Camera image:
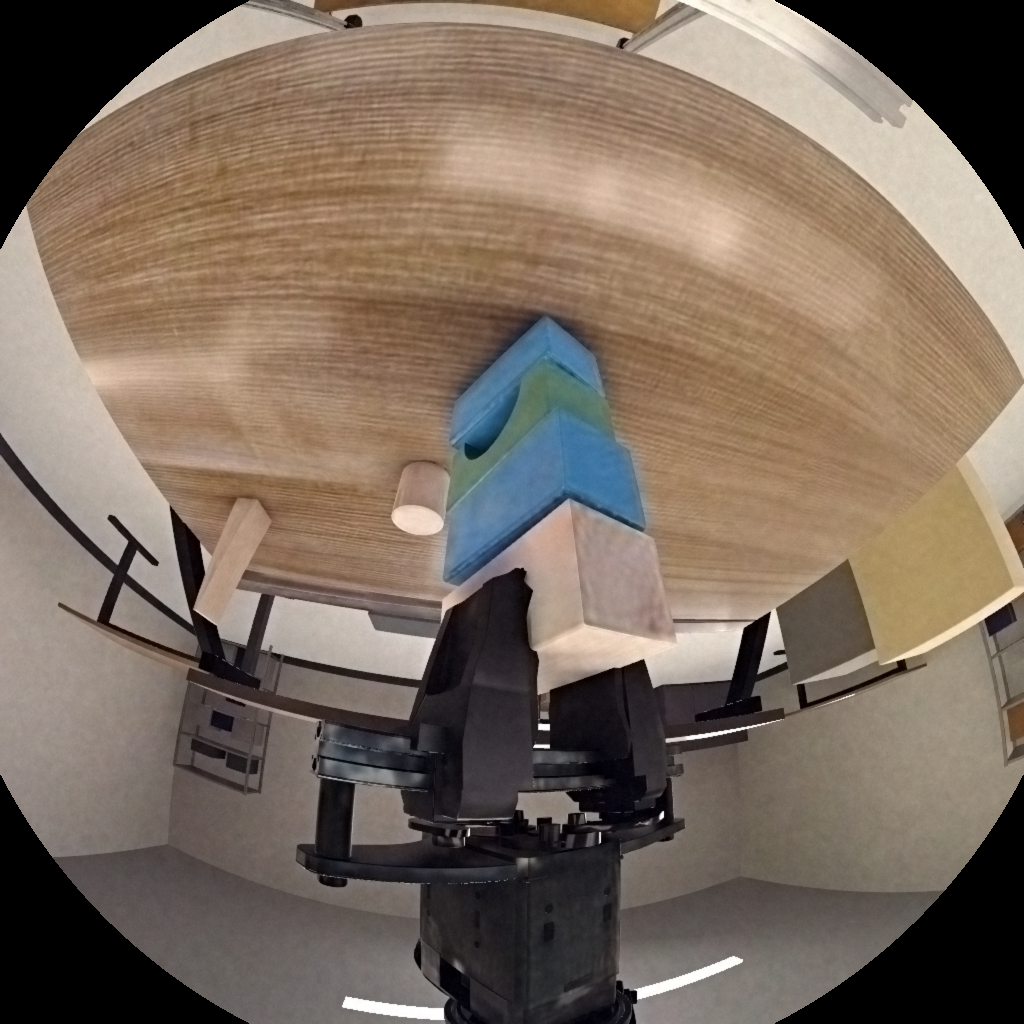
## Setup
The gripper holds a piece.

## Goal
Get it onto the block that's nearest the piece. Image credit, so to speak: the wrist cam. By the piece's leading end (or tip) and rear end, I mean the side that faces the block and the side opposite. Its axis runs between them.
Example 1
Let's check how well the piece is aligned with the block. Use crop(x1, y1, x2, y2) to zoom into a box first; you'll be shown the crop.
crop(340, 380, 680, 720)
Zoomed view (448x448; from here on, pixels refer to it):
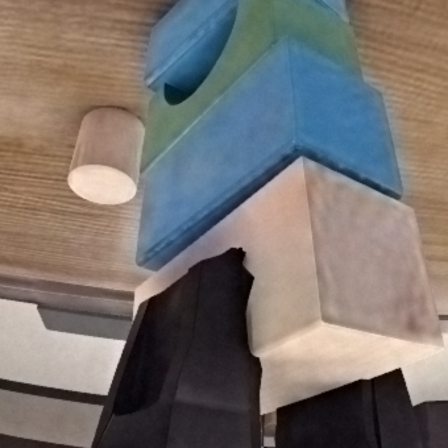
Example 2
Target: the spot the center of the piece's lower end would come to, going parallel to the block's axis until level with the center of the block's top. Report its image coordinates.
(260, 235)
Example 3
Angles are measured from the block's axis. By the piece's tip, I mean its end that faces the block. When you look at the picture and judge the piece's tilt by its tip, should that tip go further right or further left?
The tip should go further right.
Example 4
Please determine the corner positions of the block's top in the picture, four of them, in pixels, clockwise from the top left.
(132, 266), (297, 141), (408, 199), (229, 296)
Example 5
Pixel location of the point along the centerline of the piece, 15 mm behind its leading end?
(263, 318)
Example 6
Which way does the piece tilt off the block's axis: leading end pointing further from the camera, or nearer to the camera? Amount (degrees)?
3° further
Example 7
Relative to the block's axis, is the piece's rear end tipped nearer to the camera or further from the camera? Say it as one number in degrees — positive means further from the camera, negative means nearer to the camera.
-3
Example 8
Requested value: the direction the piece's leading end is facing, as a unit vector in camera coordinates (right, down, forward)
[-0.01, -0.78, 0.62]
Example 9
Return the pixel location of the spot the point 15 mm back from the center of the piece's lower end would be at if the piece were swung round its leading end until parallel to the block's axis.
(260, 320)
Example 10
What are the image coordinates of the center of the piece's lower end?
(260, 253)
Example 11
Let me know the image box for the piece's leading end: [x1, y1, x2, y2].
[134, 151, 413, 315]
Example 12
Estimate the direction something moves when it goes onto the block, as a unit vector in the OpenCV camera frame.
[0.03, -0.81, 0.58]
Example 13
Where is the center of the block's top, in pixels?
(254, 238)
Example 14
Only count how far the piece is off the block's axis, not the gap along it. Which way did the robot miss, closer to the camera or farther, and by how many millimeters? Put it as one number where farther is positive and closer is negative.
-1.6 mm
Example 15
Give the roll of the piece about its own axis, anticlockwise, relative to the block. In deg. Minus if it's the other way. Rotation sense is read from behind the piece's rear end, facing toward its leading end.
0
